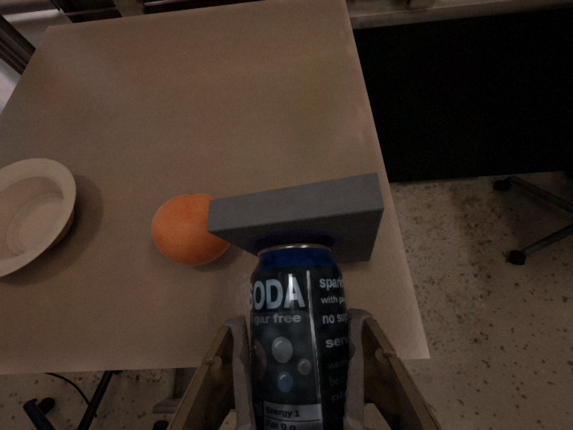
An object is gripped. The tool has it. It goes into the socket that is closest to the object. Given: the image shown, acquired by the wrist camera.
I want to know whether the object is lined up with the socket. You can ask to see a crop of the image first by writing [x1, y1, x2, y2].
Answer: [80, 150, 360, 430]
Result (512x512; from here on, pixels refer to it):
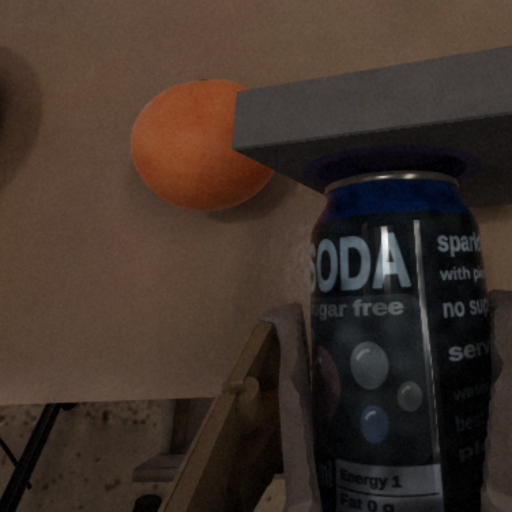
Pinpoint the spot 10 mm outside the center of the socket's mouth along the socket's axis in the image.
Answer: (392, 197)
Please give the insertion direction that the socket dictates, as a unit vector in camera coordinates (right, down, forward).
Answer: [-0.03, -0.93, 0.37]
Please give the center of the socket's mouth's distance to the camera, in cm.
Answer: 17.4 cm
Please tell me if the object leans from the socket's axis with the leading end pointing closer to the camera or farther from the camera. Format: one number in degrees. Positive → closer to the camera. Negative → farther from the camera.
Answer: +0.8
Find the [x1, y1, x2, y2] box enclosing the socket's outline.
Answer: [317, 150, 466, 189]
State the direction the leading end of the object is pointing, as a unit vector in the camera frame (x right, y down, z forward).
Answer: [-0.05, -0.93, 0.36]
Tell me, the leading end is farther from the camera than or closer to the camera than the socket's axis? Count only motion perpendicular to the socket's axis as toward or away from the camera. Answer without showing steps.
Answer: farther
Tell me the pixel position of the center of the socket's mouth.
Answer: (391, 173)
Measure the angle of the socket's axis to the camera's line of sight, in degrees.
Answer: 75.4
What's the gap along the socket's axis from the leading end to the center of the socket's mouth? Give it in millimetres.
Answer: 4.4 mm
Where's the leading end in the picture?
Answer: (391, 186)
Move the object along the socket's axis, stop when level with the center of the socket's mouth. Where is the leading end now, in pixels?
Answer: (390, 176)
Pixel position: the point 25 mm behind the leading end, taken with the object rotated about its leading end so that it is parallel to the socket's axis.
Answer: (394, 250)
